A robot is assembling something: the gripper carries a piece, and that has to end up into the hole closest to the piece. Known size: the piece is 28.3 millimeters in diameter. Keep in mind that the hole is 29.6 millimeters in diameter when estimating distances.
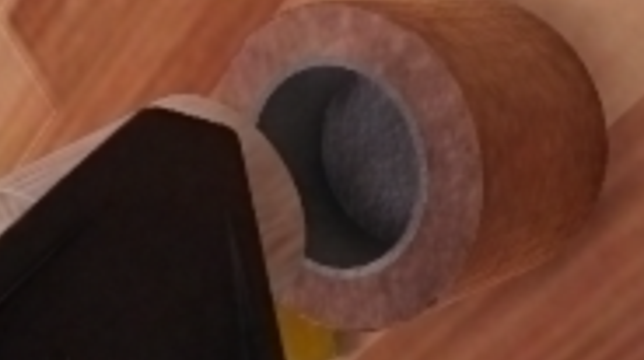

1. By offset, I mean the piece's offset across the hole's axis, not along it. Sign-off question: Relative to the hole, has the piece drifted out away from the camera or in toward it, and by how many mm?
In toward the camera, 3.4 mm

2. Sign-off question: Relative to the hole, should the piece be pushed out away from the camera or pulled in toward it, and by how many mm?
Out away from the camera, 3.4 mm

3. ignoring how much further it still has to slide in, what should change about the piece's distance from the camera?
make it farther

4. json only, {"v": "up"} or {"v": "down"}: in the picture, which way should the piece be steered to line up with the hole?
{"v": "up"}

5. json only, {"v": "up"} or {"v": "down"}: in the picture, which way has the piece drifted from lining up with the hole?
{"v": "down"}

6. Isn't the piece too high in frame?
No

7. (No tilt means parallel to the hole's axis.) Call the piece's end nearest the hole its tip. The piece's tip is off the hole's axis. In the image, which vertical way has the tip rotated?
Up

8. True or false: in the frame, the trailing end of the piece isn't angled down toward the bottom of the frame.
False
